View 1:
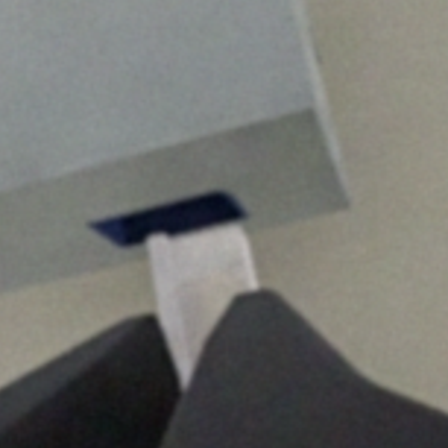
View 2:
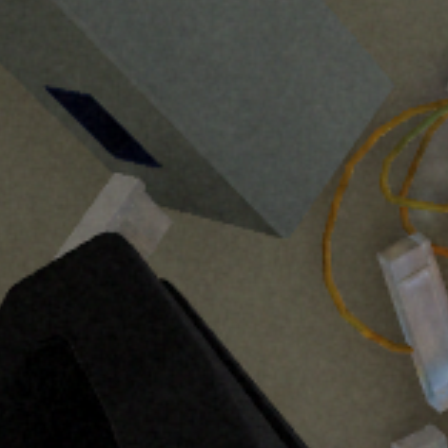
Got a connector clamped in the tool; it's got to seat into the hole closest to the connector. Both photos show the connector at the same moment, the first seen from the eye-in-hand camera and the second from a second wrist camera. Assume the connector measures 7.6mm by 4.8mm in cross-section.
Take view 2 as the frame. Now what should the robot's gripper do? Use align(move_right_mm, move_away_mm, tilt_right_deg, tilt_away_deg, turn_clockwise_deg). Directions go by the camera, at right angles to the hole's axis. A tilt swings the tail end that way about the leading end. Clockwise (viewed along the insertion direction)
align(-8.4, 5.8, -1, 1, -3)
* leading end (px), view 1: [197, 234]
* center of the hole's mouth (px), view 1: [170, 220]
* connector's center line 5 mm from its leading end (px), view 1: [207, 291]
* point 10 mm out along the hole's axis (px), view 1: [188, 321]
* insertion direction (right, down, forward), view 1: [-0.17, -0.94, 0.30]
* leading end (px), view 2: [147, 194]
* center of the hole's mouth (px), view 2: [103, 127]
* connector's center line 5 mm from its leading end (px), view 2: [121, 230]
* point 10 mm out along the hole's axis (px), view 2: [51, 196]
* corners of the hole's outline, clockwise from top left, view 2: [46, 88], [91, 97], [160, 166], [114, 156]
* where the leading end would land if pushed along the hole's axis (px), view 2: [171, 160]
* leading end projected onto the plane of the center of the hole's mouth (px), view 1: [187, 181]
